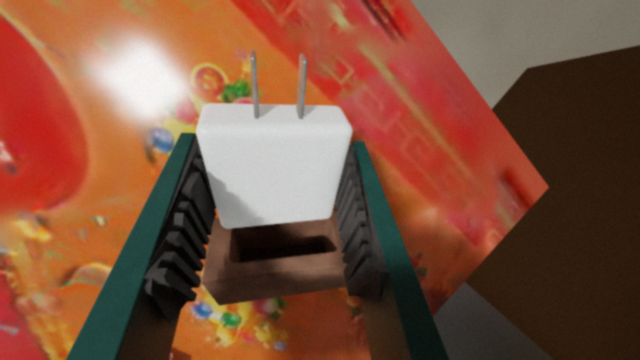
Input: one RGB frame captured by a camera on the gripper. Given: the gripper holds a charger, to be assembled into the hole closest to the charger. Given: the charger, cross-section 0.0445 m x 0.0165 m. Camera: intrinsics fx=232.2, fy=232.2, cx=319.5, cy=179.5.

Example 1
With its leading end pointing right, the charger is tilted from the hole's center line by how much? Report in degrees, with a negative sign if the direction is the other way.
-1
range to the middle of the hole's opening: 10.6 cm
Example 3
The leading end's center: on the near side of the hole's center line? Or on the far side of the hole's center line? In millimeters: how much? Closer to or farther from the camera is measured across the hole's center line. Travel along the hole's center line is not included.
8 mm to the far side
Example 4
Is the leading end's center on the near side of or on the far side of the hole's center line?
far side
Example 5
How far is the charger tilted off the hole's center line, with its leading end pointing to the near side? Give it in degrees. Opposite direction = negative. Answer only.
5
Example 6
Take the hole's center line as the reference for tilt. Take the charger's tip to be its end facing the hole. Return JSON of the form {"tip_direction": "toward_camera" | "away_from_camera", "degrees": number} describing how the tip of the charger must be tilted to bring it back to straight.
{"tip_direction": "away_from_camera", "degrees": 5}
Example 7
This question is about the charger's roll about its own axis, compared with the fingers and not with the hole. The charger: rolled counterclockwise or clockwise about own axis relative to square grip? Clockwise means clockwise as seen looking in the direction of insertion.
counterclockwise
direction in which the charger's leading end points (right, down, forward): [-0.12, 0.73, 0.67]
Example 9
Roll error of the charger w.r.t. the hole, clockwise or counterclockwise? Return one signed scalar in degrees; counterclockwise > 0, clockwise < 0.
2
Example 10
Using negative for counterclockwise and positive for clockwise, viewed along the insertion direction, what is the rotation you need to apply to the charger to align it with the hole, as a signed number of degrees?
+2°
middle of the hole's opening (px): [285, 238]
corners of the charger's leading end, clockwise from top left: [225, 201], [322, 194], [330, 220], [222, 231]
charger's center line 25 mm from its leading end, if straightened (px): [277, 170]
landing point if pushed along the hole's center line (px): [278, 222]
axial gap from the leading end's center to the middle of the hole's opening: 9 mm
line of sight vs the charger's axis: 39°
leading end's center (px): [278, 211]
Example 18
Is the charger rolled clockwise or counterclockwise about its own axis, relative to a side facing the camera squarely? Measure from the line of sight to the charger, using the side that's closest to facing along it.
counterclockwise
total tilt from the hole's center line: 5°
